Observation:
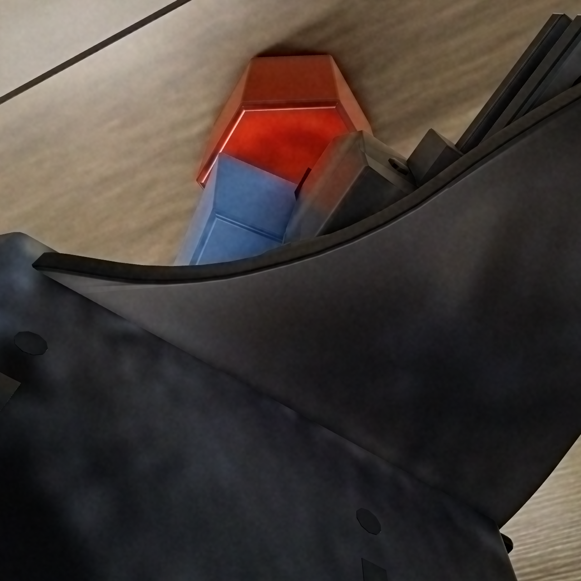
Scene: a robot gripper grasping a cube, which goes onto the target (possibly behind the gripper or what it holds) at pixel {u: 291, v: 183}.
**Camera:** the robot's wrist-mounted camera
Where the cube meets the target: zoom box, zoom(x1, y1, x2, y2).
zoom(120, 80, 480, 440)
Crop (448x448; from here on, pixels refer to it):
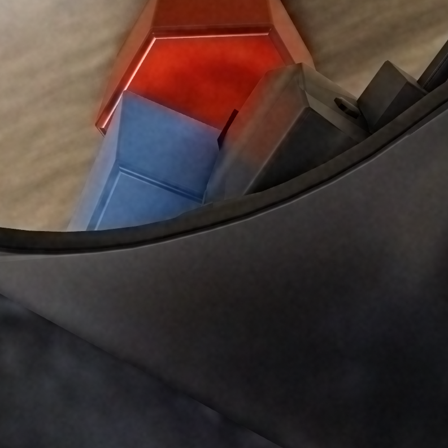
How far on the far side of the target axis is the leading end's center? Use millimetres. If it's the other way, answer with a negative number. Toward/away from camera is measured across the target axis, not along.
0
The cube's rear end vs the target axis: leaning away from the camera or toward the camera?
toward
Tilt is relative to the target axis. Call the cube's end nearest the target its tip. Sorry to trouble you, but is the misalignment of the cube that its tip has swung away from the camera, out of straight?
Yes
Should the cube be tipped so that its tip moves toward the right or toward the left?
Its tip should move toward the right.
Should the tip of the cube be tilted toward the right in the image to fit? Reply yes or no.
yes
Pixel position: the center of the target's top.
(213, 129)
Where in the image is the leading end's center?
(182, 212)
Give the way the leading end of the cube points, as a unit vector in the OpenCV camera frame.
[-0.06, -0.45, 0.89]
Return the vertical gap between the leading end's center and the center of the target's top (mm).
32 mm
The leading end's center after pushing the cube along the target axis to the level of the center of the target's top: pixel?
(188, 127)
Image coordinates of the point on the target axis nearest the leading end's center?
(213, 214)
